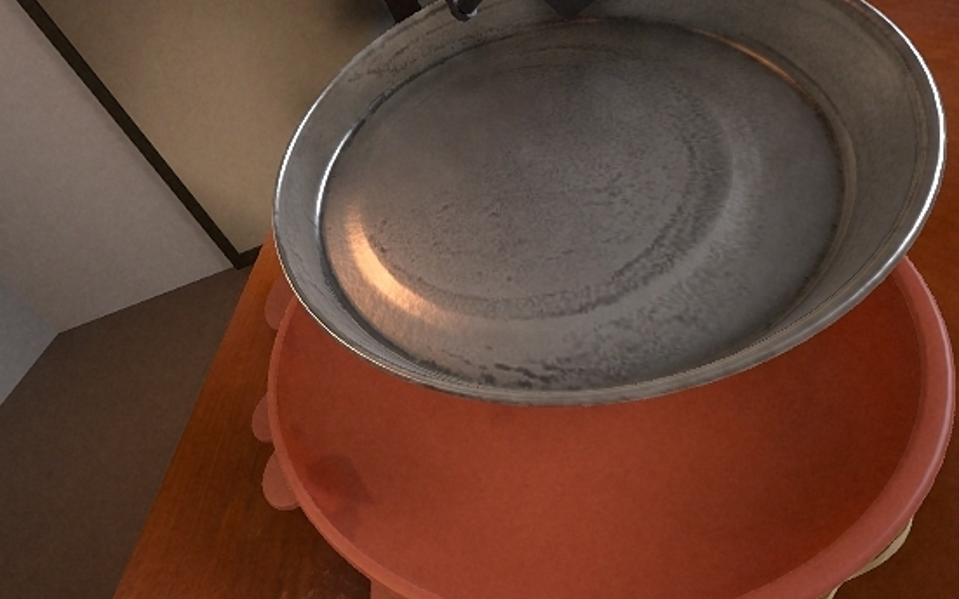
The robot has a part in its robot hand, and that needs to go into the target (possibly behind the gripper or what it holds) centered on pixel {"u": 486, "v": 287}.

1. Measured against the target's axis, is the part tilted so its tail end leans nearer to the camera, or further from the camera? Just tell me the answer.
nearer

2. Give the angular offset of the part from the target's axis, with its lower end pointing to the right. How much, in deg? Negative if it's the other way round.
-2

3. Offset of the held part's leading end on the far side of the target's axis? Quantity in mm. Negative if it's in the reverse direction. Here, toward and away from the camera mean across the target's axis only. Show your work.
Lower end at [506, 168], target at [486, 287]
Gap along the axis ≈ 24.6 mm
Pushed straight in, it lands at [535, 229]
Its miss has a component of 38.0 px further from the camera
Scale that way ≈ 2.28 px/mm
Offset = 38.0 / 2.28 = 16.7 mm
So: 16.7
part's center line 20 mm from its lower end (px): [490, 123]
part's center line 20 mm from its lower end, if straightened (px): [480, 113]
